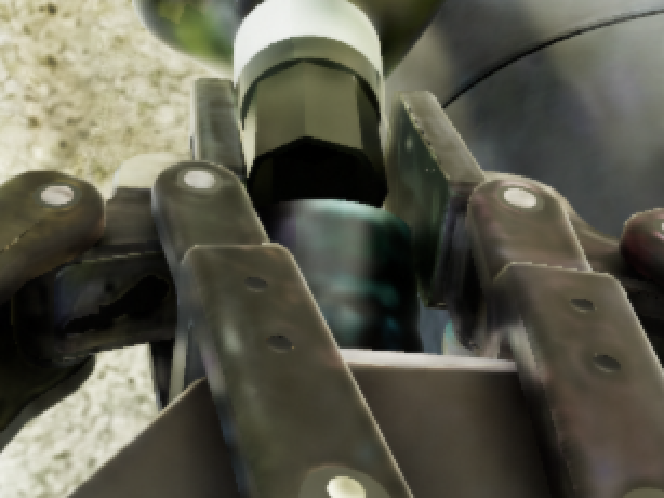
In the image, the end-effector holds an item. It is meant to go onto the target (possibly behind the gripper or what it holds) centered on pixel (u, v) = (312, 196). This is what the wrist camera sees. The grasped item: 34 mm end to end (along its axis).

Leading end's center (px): (316, 239)
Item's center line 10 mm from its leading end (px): (318, 298)
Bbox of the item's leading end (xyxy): [222, 199, 411, 272]
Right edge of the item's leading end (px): (412, 238)
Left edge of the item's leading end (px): (222, 239)
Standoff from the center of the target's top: 10.6 mm
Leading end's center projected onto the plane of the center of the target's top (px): (314, 198)
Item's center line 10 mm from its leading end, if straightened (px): (318, 282)
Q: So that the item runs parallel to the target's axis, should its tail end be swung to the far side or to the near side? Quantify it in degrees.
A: 27° to the near side
